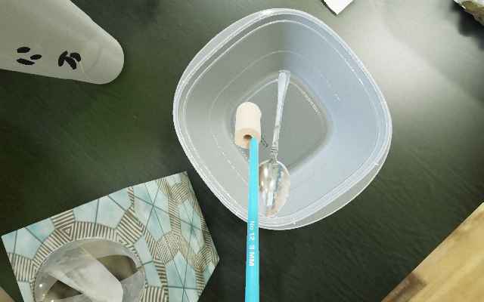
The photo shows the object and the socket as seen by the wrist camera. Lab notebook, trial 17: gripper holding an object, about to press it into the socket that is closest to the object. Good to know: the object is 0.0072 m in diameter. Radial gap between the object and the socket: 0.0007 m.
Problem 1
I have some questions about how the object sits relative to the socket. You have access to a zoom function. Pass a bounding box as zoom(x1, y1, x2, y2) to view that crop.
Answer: zoom(200, 80, 300, 180)
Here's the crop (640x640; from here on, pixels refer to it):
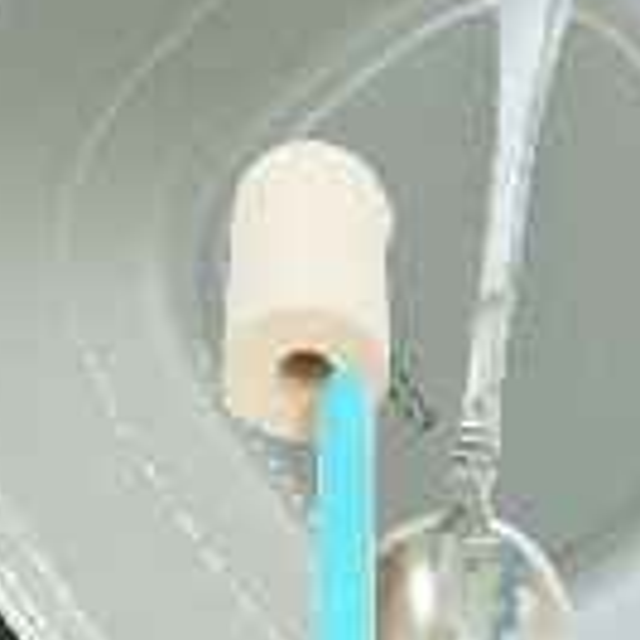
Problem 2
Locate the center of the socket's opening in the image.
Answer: (305, 375)
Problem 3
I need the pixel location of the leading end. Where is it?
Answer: (346, 388)
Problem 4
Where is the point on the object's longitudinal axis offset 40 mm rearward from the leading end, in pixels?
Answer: (343, 592)
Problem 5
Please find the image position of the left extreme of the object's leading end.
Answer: (320, 387)
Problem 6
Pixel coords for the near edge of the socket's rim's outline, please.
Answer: (305, 350)
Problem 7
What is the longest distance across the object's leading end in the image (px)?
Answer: 52 px
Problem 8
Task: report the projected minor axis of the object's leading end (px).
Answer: 41 px
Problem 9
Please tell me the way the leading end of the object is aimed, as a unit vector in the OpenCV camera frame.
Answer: [0.04, -0.65, 0.76]
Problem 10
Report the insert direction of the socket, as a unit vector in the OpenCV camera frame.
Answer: [0.03, -0.62, 0.78]
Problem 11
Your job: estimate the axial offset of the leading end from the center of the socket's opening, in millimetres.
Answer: 2.2 mm
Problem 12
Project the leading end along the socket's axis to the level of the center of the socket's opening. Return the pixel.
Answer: (346, 378)
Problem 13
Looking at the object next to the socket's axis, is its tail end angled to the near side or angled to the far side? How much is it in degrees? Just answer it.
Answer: Far side, 2.1°
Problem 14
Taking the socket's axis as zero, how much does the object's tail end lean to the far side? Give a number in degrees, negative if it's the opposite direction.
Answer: 2.1
